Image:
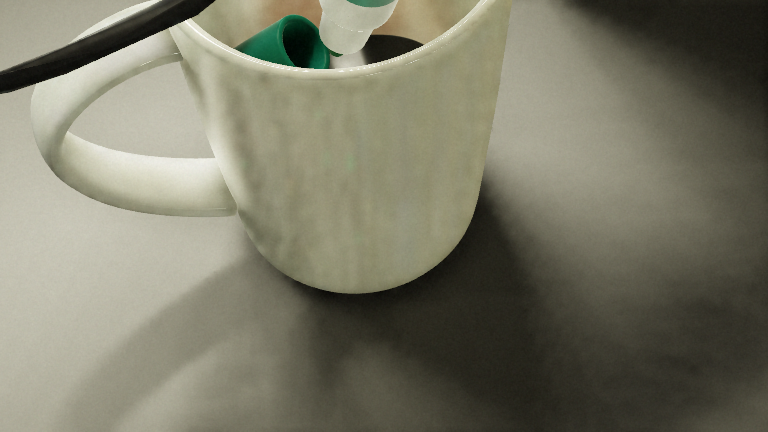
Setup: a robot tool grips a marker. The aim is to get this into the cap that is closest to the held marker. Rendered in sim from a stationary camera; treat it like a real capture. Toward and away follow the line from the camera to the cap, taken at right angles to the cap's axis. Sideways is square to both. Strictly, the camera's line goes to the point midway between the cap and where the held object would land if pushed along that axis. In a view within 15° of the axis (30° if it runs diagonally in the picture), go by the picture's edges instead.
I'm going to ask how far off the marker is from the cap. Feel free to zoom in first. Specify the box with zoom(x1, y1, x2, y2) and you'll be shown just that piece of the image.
zoom(240, 0, 460, 220)
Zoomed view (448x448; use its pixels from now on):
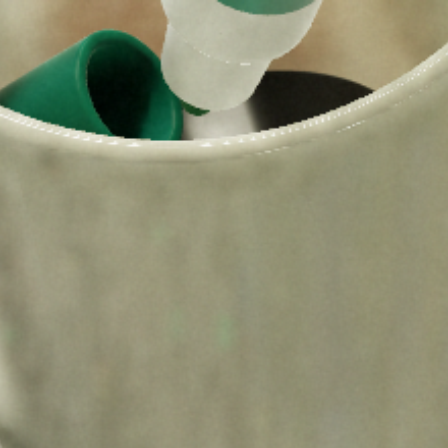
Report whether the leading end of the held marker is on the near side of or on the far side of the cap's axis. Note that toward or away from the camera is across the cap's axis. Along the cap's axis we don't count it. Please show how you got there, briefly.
Leading end at (195, 105), cap at (132, 95)
Gap along the axis ≈ 3.4 mm
Pushed straight in, it lands at (176, 117)
Its miss has a component of 24.6 px to the far side
Scale that way ≈ 5.76 px/mm
Offset = 24.6 / 5.76 = 4.3 mm
So: far side
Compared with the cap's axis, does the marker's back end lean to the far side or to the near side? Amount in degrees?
20° to the near side
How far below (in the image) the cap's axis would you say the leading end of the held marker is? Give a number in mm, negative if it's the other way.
4.7
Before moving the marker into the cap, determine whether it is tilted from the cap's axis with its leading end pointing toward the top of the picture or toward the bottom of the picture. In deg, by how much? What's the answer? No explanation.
20° down
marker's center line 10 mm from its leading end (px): (214, 56)
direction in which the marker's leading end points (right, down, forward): [-0.22, 0.49, 0.84]
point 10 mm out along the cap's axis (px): (189, 58)
